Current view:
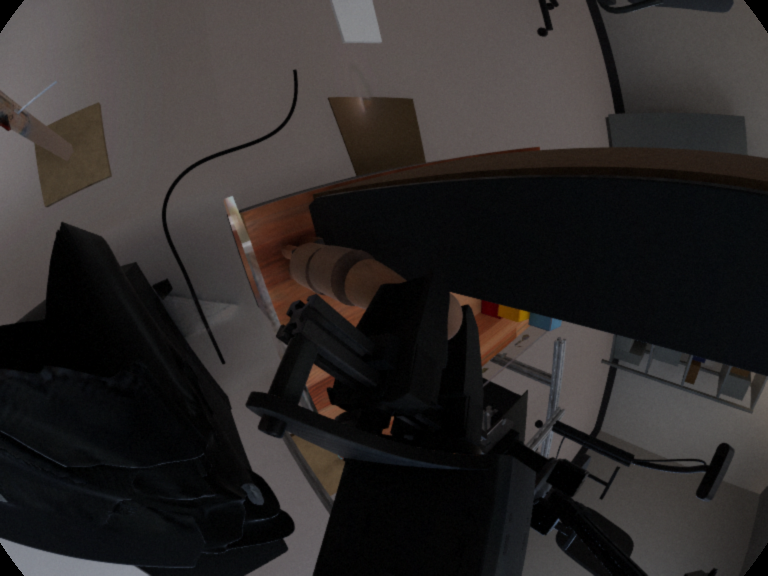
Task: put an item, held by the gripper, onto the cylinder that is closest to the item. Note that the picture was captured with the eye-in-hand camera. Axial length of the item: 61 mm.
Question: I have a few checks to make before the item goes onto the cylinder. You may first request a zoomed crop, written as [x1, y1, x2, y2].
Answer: [290, 160, 510, 380]
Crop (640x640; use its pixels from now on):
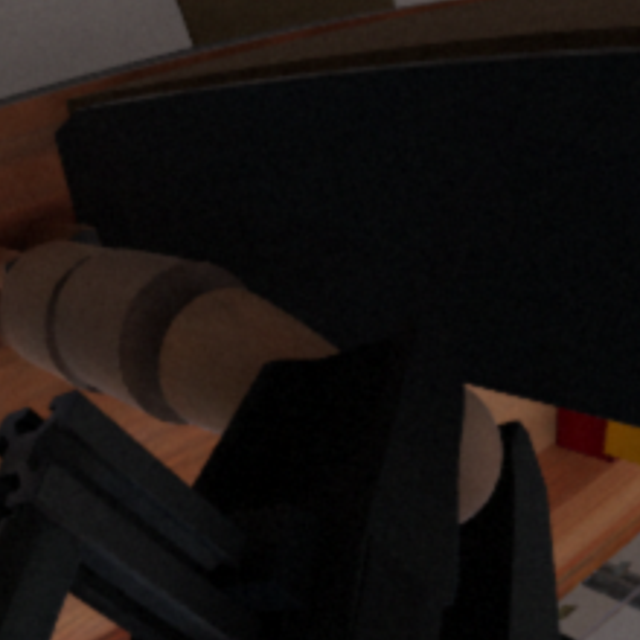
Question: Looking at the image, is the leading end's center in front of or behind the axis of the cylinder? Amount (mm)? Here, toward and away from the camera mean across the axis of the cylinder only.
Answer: Behind, 2.4 mm
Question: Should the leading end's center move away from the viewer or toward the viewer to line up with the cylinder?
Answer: Toward
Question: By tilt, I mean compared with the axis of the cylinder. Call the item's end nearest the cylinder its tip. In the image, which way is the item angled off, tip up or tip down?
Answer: Tip up
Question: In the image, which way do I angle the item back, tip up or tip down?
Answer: Tip down
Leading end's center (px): (222, 358)
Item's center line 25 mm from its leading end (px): (305, 398)
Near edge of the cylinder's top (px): (122, 320)
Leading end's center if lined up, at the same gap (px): (212, 351)
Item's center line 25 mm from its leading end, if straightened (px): (310, 389)
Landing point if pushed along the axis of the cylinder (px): (202, 351)
